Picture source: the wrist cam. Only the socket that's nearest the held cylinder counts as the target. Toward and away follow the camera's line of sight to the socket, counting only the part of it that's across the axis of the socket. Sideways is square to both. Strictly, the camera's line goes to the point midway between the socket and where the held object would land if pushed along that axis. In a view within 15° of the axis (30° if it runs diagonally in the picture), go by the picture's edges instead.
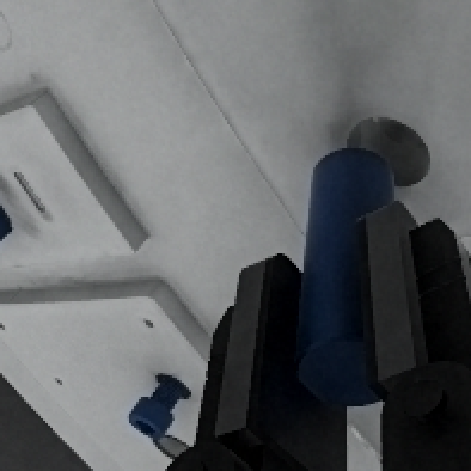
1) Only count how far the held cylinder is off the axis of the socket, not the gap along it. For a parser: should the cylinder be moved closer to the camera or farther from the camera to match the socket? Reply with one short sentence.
It should be moved closer to the camera.

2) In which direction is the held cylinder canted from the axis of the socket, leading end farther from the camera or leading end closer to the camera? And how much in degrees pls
13° farther

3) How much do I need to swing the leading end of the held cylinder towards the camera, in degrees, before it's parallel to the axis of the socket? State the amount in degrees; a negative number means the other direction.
+13

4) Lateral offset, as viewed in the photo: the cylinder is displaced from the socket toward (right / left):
Left

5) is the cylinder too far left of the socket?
yes

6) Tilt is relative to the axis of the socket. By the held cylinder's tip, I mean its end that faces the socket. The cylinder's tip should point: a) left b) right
b

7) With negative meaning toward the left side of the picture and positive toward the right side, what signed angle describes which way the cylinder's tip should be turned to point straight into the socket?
+17°

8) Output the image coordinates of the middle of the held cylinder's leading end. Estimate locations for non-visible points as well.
(353, 180)

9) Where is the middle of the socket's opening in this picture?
(388, 153)

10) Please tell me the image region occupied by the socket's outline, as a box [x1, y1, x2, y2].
[347, 117, 429, 187]

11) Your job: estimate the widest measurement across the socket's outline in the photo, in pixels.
86

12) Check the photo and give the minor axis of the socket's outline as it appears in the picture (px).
63

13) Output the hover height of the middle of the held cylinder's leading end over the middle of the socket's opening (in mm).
5.9

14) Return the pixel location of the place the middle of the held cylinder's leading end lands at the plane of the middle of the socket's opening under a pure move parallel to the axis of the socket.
(363, 162)

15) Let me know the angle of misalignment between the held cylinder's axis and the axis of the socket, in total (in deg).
21
